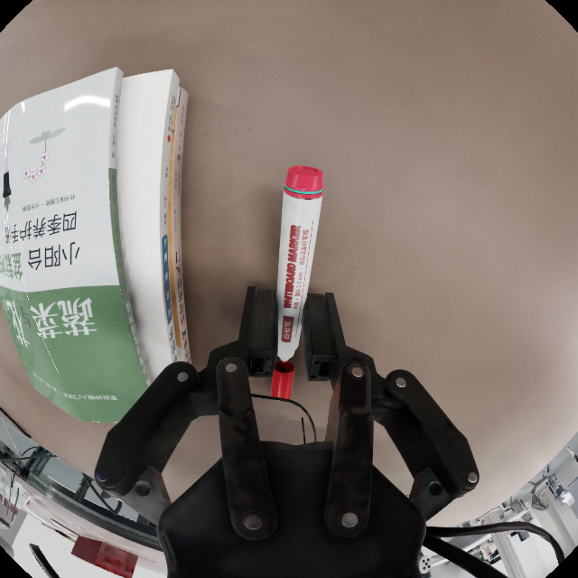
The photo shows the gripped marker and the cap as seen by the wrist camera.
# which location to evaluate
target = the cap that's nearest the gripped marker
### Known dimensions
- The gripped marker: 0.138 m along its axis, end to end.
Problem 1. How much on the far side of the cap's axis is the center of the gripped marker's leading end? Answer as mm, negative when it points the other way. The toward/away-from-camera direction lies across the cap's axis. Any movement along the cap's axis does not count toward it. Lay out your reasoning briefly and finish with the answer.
Leading end at (284, 362), cap at (284, 366)
Gap along the axis ≈ 5.0 mm
Pushed straight in, it lands at (283, 367)
Its miss has a component of 0.5 px towards the camera
Scale that way ≈ 0.8 px/mm
Offset = 0.5 / 0.8 = 0.6 mm
So: -0.6
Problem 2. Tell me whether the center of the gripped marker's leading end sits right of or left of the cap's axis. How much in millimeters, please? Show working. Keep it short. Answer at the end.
Leading end at (284, 362), cap at (284, 366)
Gap along the axis ≈ 5.0 mm
Pushed straight in, it lands at (283, 367)
Its miss has a component of 0.5 px left
Scale that way ≈ 1.33 px/mm
Offset = 0.5 / 1.33 = 0.4 mm
So: Left, 0.4 mm
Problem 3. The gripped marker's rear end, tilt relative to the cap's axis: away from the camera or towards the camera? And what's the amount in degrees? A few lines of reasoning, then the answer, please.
If it were straight, the gripped marker would be seen about 54° from end-on
It's seen about 32° from end-on
Its rear end leans 54 - 32 = 22° towards the camera, so its leading end points away from the camera
So: Towards, 22 deg
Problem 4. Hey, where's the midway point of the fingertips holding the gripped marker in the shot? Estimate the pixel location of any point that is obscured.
(290, 305)
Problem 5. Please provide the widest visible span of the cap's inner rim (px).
18 px
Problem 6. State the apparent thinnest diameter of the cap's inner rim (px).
11 px
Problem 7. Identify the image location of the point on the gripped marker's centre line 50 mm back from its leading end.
(289, 317)
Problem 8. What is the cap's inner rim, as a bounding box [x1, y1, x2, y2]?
[274, 361, 293, 372]
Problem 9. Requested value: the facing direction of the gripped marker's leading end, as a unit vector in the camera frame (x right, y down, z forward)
[-0.08, 0.74, 0.67]
